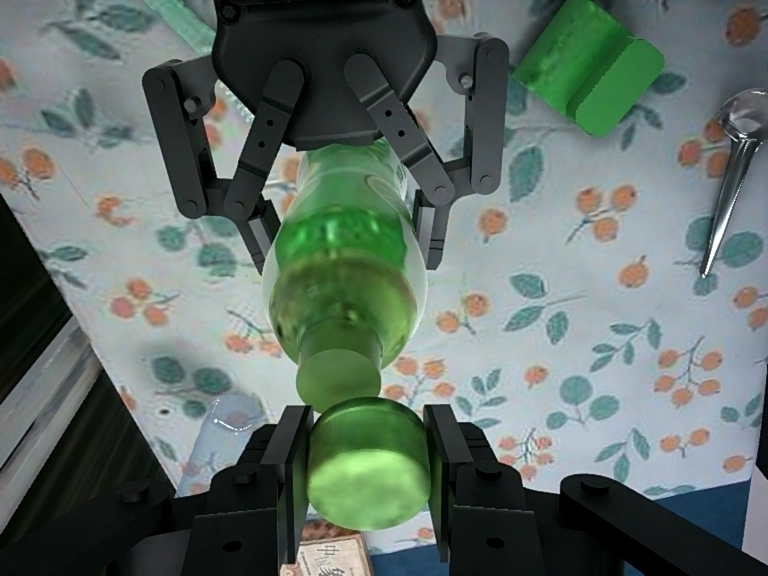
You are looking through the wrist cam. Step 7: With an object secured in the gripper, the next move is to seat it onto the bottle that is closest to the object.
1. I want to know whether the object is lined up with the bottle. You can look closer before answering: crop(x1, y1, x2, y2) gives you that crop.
crop(180, 270, 440, 530)
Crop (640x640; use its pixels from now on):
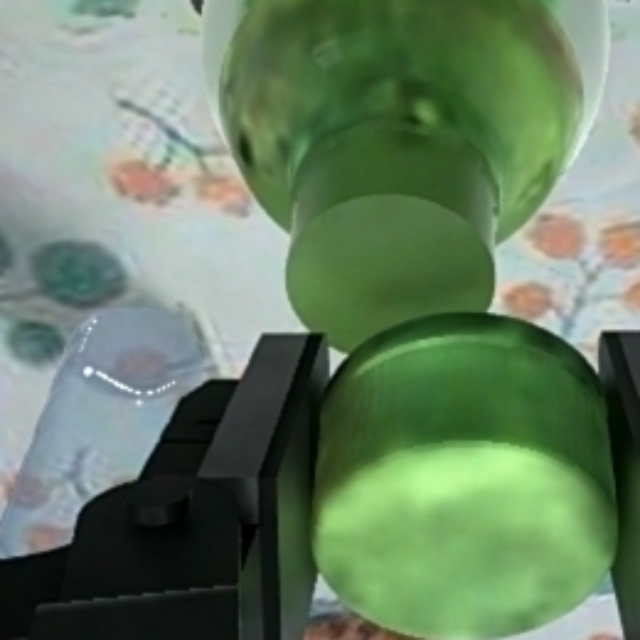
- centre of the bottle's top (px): (390, 281)
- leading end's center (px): (465, 418)
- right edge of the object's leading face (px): (608, 421)
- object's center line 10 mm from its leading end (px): (465, 493)
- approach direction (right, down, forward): [-0.02, -0.48, 0.88]
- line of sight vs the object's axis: 46°
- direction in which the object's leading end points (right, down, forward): [-0.02, -0.52, 0.85]
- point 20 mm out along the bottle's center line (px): (381, 399)
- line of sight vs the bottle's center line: 38°
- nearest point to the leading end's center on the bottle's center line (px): (380, 418)
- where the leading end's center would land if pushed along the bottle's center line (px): (465, 282)
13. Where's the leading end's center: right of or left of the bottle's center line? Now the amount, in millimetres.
right, 9 mm
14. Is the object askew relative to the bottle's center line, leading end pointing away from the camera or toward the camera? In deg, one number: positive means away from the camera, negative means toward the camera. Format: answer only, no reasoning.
-3
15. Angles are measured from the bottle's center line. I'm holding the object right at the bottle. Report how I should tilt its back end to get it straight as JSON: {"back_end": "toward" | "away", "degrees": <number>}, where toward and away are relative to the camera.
{"back_end": "toward", "degrees": 3}
